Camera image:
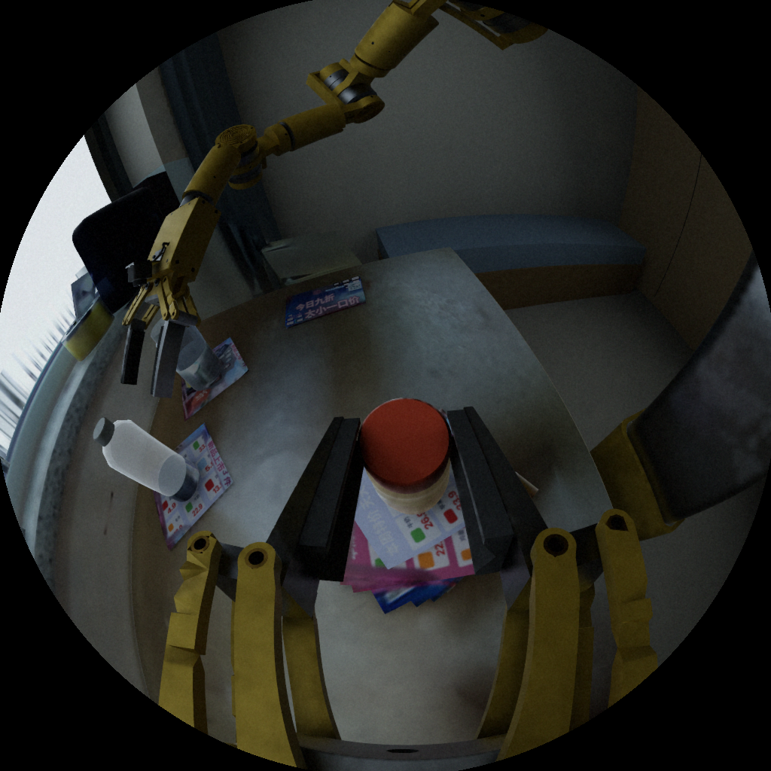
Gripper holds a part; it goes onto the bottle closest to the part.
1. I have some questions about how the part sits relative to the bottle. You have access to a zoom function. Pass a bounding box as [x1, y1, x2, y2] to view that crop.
[330, 390, 530, 590]
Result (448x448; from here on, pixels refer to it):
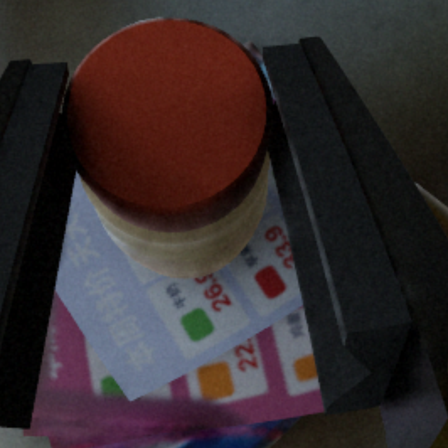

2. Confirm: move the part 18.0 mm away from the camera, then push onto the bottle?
Not yet. Tilt the part's back end 4° away from the camera, pivoting on its bottom. Then make that move, and guide it straight on.
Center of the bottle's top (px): (159,80)
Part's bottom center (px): (172,140)
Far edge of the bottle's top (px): (146,18)
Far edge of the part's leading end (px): (156,58)
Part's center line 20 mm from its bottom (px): (165,108)
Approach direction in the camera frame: [0.14, 0.59, 0.80]
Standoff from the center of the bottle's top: 5.6 mm
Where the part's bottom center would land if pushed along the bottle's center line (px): (174,150)
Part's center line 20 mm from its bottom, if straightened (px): (164,101)
